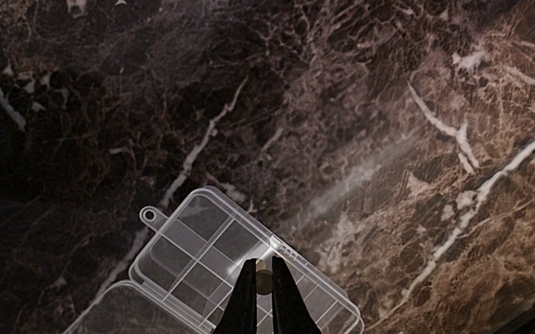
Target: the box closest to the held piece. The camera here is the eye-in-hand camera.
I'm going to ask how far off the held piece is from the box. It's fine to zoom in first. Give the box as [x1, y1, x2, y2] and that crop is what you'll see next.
[180, 170, 340, 330]
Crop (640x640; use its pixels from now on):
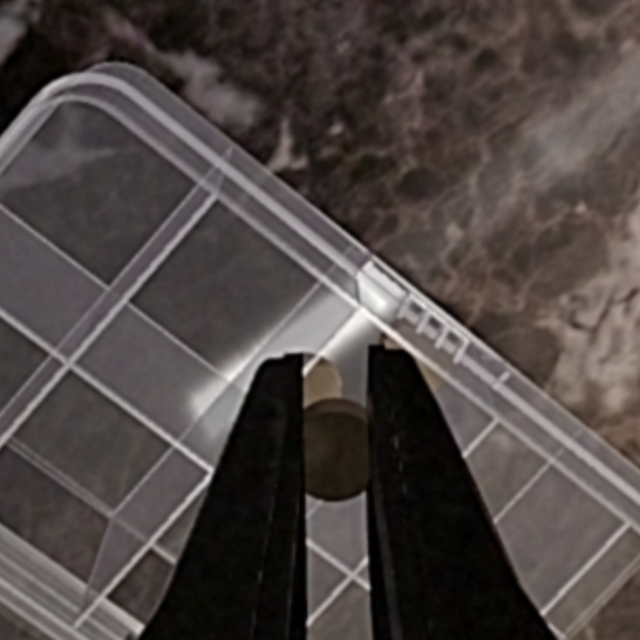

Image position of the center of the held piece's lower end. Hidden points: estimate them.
[334, 433]

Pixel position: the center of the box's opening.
[356, 444]

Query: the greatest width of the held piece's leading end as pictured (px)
92 px

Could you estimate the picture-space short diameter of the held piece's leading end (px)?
85 px

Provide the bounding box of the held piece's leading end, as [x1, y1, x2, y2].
[288, 390, 380, 475]

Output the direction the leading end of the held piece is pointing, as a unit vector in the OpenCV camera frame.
[-0.03, -0.11, 0.99]

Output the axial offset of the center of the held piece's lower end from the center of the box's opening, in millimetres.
5.7 mm

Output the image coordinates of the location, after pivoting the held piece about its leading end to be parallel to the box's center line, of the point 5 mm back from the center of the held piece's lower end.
[334, 462]

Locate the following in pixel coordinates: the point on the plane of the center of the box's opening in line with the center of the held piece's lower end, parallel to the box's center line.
[333, 404]

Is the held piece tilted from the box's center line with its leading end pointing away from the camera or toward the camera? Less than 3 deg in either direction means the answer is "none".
none

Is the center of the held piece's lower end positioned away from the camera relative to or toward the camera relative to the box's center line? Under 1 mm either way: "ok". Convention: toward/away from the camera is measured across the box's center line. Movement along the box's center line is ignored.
toward

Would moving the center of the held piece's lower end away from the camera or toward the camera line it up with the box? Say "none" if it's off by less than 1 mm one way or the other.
away
